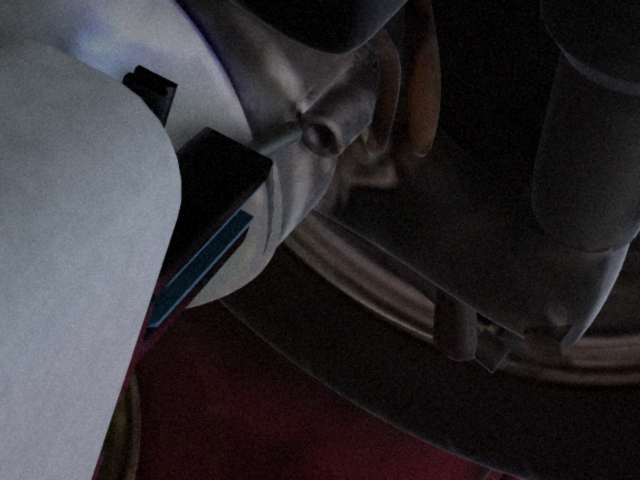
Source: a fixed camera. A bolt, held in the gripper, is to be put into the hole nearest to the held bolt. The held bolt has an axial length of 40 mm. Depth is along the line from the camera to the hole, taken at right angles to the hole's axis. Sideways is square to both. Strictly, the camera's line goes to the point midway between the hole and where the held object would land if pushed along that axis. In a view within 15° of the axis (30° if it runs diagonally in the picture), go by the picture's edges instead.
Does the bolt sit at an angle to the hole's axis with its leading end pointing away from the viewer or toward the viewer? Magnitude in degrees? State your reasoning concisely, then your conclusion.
Leading end at x=294, y=130
10 mm back along its center line: x=272, y=141
If it were straight, that would be at x=274, y=150
The difference has a component of 4.2 px toward the viewer
At about 2.36 px/mm, that's 4.2 / 2.36 = 1.8 mm
Its rear end leans asin(1.8 / 10) = 10° that way, so its leading end points away from the viewer
Final answer: 10° away
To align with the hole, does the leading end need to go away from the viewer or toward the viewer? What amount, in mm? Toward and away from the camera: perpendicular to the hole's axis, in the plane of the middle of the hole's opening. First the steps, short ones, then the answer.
Leading end at x=294, y=130, hole at x=319, y=136
Gap along the axis ≈ 3.1 mm
Pushed straight in, it lands at x=301, y=124
Its miss has a component of 4.3 px away from the viewer
Scale that way ≈ 2.39 px/mm
Offset = 4.3 / 2.39 = 1.8 mm
Final answer: 1.8 mm toward
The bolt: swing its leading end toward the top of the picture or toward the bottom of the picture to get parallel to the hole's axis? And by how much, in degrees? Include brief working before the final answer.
Leading end at x=294, y=130
10 mm back along its center line: x=272, y=141
If it were straight, that would be at x=274, y=150
The difference has a component of 7.1 px toward the top of the picture
At about 3.79 px/mm, that's 7.1 / 3.79 = 1.9 mm
Its rear end leans asin(1.9 / 10) = 11° that way, so its leading end points toward the bottom of the picture
Final answer: 11° up
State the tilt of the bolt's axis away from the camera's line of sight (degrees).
41
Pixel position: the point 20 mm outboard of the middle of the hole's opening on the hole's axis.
x=278, y=178
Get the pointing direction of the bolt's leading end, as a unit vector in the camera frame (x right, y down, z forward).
[0.57, -0.37, 0.74]
